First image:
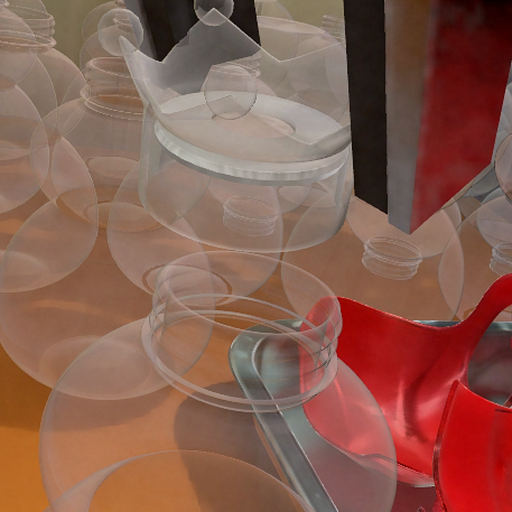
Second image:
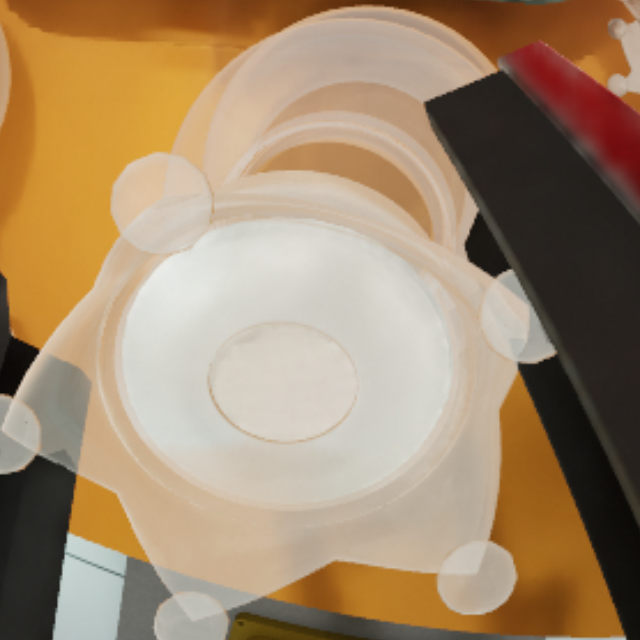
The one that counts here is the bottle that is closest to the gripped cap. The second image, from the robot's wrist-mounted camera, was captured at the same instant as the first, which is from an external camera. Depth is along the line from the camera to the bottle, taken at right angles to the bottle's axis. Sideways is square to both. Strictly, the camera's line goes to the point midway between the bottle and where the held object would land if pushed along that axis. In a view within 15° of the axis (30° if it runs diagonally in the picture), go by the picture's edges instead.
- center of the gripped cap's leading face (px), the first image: [242, 197]
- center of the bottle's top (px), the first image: [249, 288]
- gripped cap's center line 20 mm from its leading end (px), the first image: [257, 95]
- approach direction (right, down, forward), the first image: [-0.17, 0.89, 0.42]
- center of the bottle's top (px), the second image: [323, 253]
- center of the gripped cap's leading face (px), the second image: [293, 325]
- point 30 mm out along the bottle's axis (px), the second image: [285, 321]
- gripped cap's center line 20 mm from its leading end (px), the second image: [277, 414]
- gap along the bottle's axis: 18.7 mm
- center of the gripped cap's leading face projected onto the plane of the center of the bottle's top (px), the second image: [314, 282]
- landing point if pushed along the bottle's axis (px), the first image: [225, 286]
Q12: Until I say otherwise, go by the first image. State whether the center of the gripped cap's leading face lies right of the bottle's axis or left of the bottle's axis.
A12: left
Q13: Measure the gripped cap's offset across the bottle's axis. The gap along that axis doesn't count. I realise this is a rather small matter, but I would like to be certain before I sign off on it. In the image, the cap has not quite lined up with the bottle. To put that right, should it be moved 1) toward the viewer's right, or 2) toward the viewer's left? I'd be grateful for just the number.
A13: 1
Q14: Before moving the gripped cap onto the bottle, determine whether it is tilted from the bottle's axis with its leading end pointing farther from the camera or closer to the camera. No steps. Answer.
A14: farther
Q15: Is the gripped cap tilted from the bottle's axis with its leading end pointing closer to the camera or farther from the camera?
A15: farther
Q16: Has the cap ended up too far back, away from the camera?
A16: No
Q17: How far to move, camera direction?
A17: 1.2 mm away from the camera.
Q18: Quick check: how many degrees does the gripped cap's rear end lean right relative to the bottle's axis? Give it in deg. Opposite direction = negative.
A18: -2
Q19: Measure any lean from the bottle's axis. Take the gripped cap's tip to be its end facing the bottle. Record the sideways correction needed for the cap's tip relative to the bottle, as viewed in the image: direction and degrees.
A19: Left, 2°
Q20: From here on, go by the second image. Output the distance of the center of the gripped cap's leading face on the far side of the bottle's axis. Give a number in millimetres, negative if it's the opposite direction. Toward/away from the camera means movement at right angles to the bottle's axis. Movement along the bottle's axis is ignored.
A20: 4.6
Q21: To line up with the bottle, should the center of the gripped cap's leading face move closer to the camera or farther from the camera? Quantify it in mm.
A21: 4.6 mm closer
